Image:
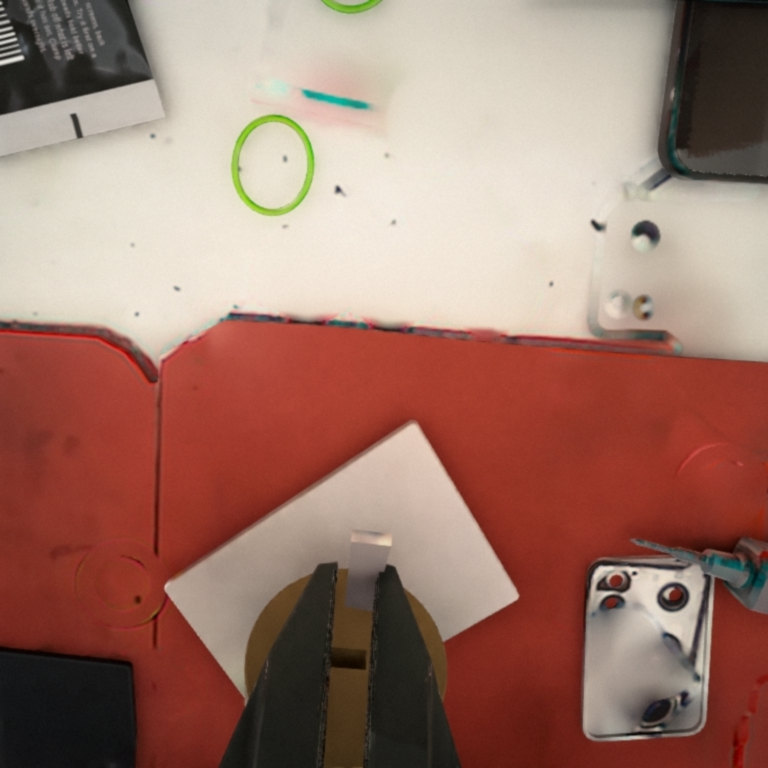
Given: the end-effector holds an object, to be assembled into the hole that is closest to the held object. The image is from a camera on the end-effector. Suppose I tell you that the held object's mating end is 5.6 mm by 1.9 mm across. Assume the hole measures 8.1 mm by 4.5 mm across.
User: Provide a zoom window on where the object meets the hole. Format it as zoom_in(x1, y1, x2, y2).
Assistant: zoom_in(130, 460, 420, 750)
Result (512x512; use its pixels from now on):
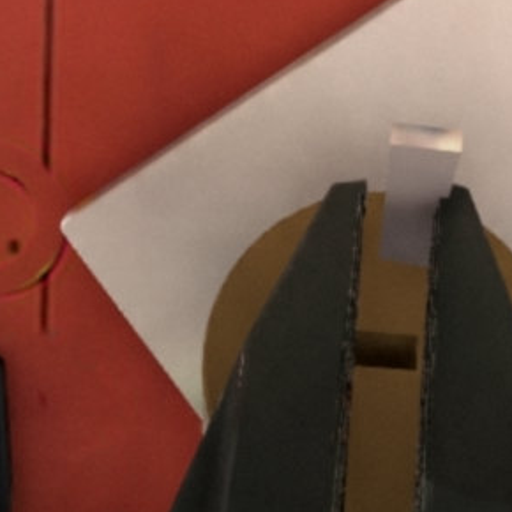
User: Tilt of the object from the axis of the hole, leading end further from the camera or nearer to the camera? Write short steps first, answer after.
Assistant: If it were straight, the object would be seen about 28° from end-on
It's seen about 18° from end-on
Its back end leans 28 - 18 = 10° nearer to the camera, so its leading end points further from the camera
Final answer: Further
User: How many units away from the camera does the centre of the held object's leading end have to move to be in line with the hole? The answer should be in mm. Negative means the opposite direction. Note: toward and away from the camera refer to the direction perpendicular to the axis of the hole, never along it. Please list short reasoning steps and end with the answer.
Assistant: Leading end at [407, 256], hole at [384, 350]
Gap along the axis ≈ 32.4 mm
Pushed straight in, it lands at [377, 382]
Its miss has a component of 33.2 px nearer to the camera
Scale that way ≈ 8.1 px/mm
Offset = 33.2 / 8.1 = 4.1 mm
Final answer: 4.1
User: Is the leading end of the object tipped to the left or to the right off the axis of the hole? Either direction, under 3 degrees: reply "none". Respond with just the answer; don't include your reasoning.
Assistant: none
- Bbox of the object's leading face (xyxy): [384, 245, 429, 268]
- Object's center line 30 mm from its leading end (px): [431, 142]
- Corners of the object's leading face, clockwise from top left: [385, 245], [429, 249], [428, 268], [384, 264]
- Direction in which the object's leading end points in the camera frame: [-0.09, 0.58, 0.81]
